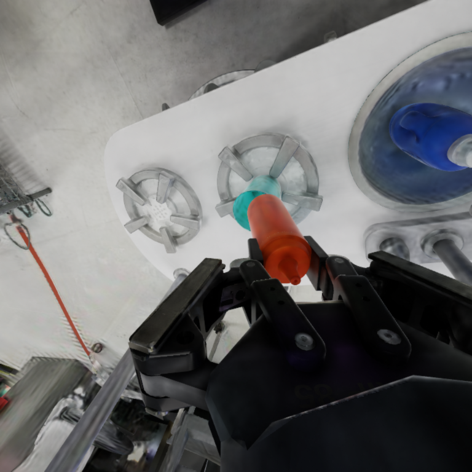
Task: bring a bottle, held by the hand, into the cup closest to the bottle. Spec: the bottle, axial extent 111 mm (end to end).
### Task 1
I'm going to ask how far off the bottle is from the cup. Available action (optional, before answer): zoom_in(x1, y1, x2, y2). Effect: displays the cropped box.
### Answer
zoom_in(170, 110, 380, 320)
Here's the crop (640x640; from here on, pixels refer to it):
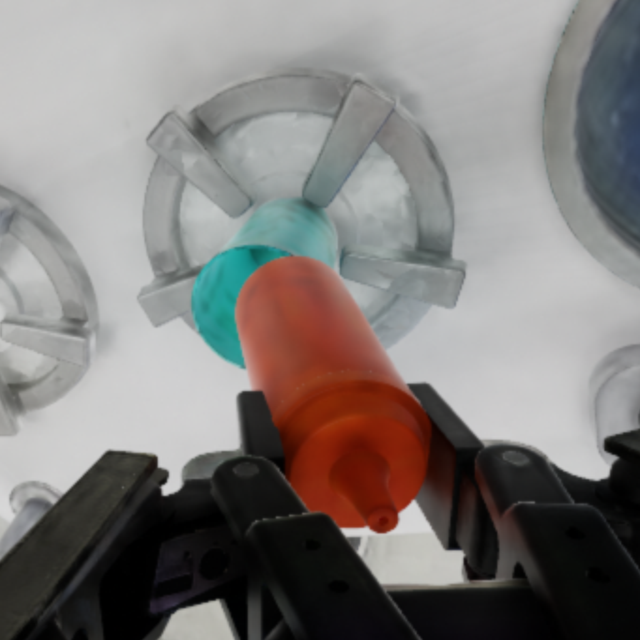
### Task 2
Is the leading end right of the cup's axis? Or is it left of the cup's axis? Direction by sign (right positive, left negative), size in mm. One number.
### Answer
+9.7
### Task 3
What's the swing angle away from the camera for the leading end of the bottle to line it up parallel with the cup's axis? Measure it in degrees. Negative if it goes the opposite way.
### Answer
-13.3
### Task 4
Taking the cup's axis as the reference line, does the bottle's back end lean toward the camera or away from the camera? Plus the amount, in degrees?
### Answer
Toward, 13.3 deg
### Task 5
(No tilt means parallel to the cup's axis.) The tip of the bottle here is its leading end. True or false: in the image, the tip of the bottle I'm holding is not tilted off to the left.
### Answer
False
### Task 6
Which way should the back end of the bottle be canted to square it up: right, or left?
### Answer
It should be canted left.
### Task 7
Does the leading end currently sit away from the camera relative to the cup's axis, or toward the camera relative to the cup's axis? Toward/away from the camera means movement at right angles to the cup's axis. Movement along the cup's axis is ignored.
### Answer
Toward
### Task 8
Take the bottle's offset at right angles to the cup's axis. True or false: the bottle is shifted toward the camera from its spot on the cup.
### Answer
True
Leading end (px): [291, 310]
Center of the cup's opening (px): [258, 312]
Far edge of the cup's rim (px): [237, 364]
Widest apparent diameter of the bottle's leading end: 115 px
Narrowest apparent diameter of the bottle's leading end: 105 px
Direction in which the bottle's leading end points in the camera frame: [-0.03, -0.42, 0.91]
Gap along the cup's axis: 15.7 mm
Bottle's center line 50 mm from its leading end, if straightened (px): [259, 395]
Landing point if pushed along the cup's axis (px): [299, 289]
